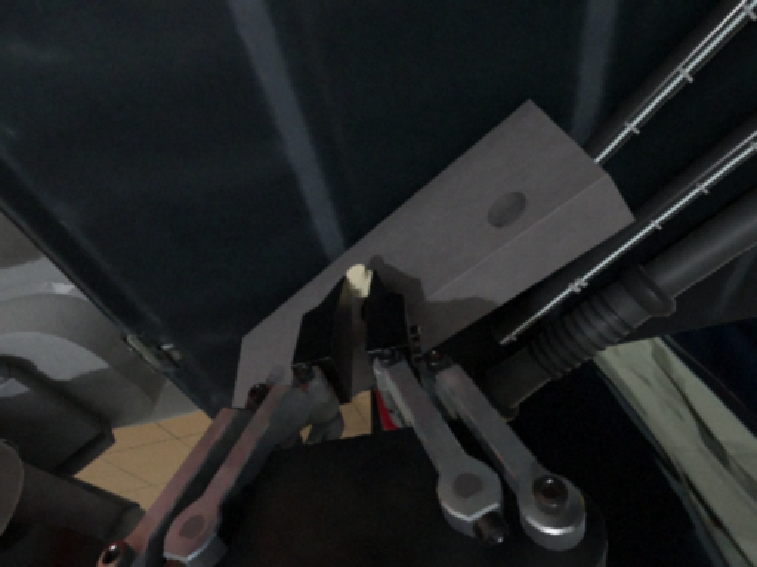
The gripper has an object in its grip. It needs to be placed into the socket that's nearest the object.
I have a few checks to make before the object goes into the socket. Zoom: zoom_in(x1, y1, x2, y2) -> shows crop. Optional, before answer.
zoom_in(280, 220, 430, 370)
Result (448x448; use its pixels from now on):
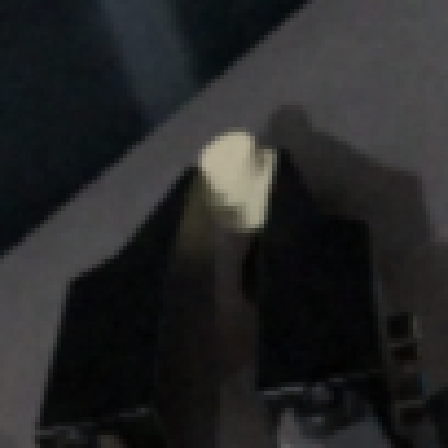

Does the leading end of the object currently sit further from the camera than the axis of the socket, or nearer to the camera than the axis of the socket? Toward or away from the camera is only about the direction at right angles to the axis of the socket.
Nearer

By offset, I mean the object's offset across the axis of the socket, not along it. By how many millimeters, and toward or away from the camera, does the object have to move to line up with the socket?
1.7 mm away from the camera.

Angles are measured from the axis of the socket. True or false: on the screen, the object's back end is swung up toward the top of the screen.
True

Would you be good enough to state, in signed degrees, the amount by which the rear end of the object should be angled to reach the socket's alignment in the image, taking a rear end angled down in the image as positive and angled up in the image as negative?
+21.0°

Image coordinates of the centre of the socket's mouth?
(278, 257)

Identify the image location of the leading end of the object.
(254, 203)

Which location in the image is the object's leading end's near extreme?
(276, 220)

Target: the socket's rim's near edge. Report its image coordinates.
(304, 276)

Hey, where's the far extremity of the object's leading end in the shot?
(233, 187)

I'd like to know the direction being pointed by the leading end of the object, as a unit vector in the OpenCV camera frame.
[0.36, 0.71, 0.61]

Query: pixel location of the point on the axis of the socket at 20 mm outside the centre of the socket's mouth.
(179, 191)

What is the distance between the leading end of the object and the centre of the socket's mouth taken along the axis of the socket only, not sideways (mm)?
9.8 mm

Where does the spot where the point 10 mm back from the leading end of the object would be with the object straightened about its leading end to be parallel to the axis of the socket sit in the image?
(203, 168)

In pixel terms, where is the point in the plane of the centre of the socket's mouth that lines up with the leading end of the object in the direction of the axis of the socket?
(300, 235)
